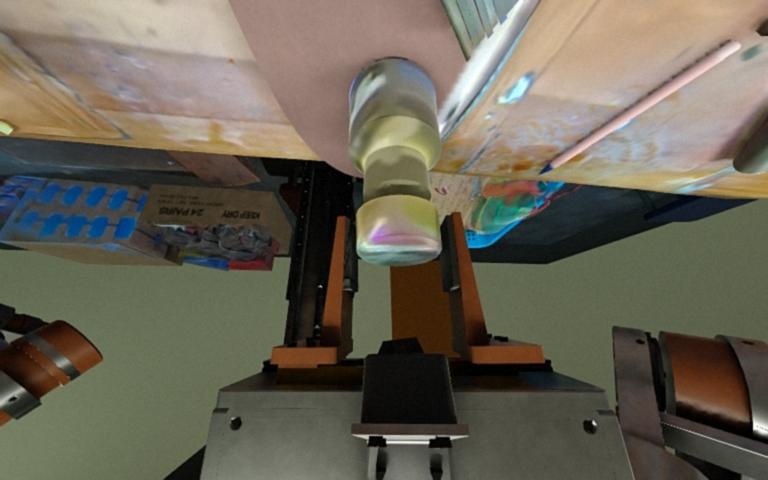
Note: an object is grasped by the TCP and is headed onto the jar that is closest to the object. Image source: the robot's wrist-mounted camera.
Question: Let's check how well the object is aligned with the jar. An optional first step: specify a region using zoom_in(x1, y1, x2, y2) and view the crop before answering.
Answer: zoom_in(340, 170, 460, 290)
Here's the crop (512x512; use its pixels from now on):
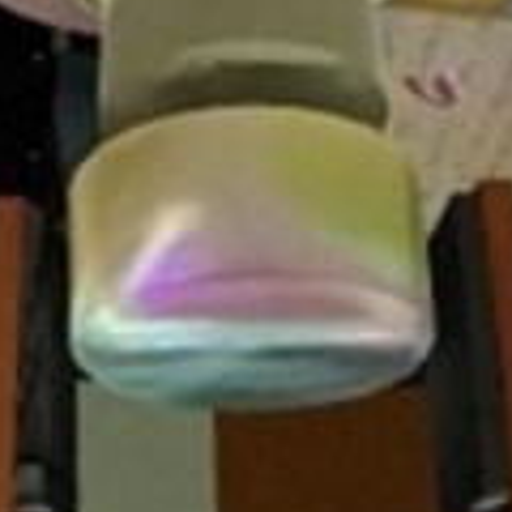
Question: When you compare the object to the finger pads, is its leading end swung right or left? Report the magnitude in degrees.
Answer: 0°
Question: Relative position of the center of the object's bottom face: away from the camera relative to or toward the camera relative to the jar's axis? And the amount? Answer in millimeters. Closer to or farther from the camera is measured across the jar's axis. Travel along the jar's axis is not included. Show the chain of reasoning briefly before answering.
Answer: Leading end at [244, 205], jar at [243, 126]
Gap along the axis ≈ 9.1 mm
Pushed straight on, it lands at [241, 146]
Its miss has a component of 20.5 px away from the camera
Scale that way ≈ 3.82 px/mm
Offset = 20.5 / 3.82 = 5.4 mm
=> 5.4 mm away
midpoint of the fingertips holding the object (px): [248, 237]
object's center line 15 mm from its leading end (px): [248, 308]
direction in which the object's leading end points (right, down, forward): [-0.01, -0.93, 0.37]
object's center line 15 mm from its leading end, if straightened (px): [248, 308]
